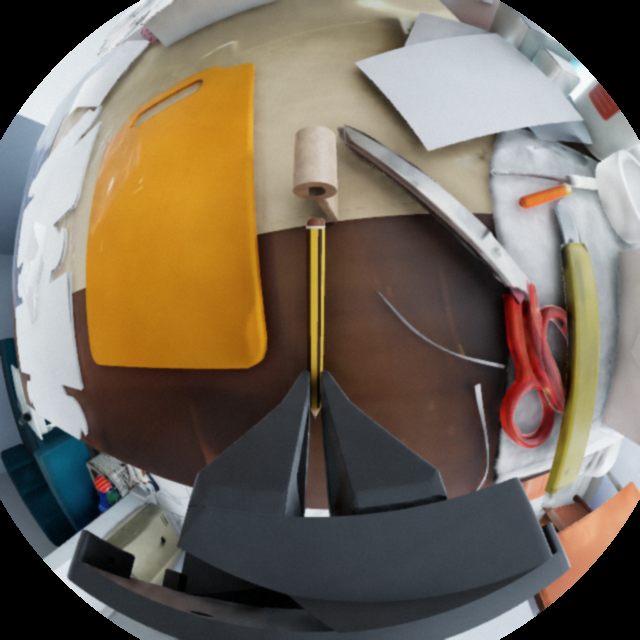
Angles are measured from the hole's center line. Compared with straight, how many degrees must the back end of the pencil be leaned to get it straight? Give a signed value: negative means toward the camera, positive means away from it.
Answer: -19°

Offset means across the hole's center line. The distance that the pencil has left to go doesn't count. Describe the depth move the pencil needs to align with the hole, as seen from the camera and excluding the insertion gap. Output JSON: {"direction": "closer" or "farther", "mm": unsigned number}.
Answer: {"direction": "closer", "mm": 5}
